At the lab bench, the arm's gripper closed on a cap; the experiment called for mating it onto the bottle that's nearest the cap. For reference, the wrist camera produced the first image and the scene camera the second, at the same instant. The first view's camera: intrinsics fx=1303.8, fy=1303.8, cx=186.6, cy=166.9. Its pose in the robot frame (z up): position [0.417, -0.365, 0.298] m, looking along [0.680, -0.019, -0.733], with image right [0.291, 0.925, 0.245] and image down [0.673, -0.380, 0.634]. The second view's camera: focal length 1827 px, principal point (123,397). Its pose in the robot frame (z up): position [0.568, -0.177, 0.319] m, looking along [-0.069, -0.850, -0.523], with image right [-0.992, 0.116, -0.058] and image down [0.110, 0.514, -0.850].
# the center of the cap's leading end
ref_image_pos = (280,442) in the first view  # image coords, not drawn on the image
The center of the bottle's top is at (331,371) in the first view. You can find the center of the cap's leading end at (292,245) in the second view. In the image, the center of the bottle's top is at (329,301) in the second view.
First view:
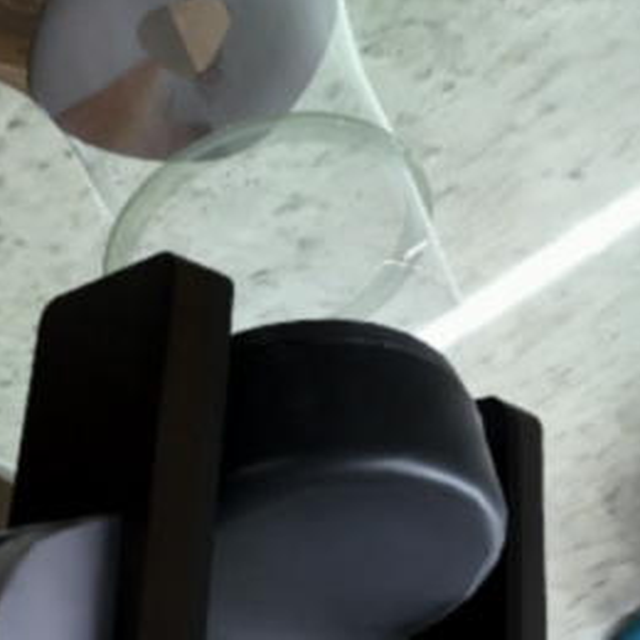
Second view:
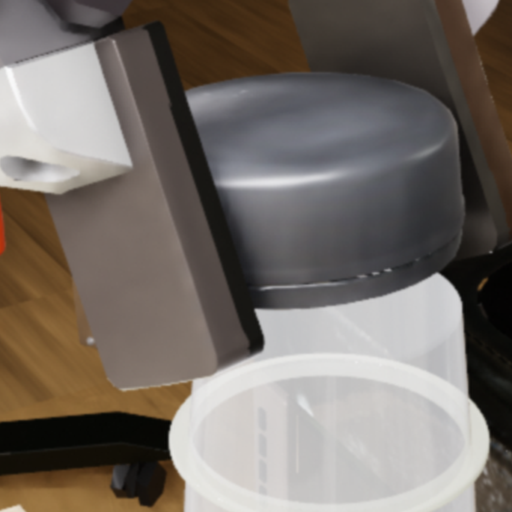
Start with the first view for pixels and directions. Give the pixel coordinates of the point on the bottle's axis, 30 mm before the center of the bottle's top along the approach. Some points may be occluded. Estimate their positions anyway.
(443,628)
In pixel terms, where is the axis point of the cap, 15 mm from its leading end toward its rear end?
(313,572)
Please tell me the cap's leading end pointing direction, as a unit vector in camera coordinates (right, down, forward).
[-0.16, -0.67, 0.72]
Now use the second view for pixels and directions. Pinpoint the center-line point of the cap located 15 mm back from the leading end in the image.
(288,124)
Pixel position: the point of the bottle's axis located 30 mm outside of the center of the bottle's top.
(329,59)
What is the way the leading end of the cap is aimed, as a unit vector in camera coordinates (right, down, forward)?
[0.08, 0.90, 0.44]
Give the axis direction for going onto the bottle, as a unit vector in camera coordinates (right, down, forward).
[0.06, 0.85, 0.52]
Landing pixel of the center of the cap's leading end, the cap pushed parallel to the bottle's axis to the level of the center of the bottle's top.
(293,274)
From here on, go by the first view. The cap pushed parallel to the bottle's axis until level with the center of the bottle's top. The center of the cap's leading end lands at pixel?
(269,413)
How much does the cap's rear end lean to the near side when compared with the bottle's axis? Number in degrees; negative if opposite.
-1
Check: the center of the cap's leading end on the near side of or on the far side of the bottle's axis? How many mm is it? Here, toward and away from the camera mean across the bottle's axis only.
far side, 2.8 mm
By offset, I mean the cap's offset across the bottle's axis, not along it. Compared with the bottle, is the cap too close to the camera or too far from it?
Too far
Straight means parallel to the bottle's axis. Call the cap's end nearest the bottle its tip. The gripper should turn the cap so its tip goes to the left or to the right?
So the tip goes to the left.
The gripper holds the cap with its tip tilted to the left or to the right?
The tip is tilted to the right.
